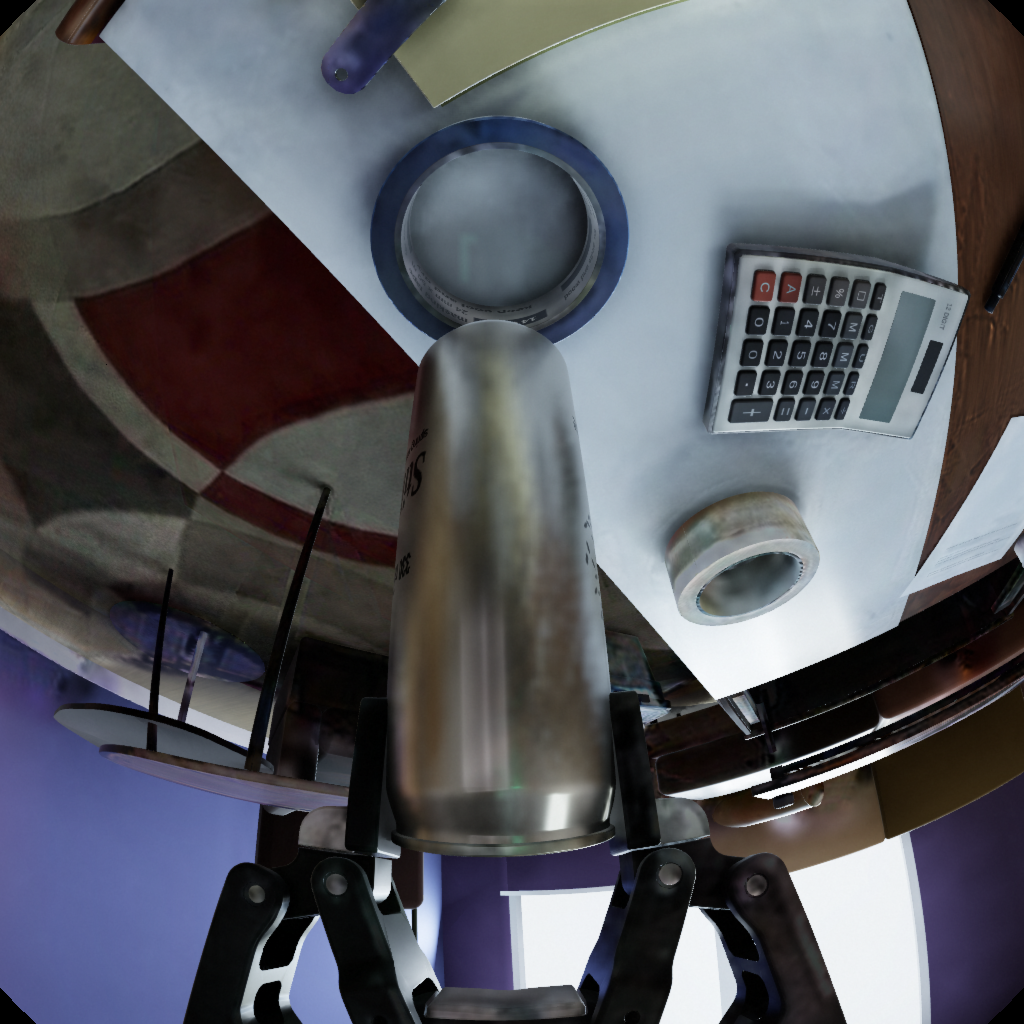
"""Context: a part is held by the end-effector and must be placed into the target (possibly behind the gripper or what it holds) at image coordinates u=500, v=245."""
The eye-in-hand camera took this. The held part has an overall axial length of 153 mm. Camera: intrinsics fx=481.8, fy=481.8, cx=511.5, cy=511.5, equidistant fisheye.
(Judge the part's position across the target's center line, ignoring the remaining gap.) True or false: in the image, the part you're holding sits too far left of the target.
True
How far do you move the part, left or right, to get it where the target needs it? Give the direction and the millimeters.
5 mm right
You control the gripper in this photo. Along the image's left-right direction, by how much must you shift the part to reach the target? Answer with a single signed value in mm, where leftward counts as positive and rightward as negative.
-5 mm
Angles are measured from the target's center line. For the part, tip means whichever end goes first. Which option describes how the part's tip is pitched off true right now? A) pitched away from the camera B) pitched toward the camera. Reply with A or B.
B
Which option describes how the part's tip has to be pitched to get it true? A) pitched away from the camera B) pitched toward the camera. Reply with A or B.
A
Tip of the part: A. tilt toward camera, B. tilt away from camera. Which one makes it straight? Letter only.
B
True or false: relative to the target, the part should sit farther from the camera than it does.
False
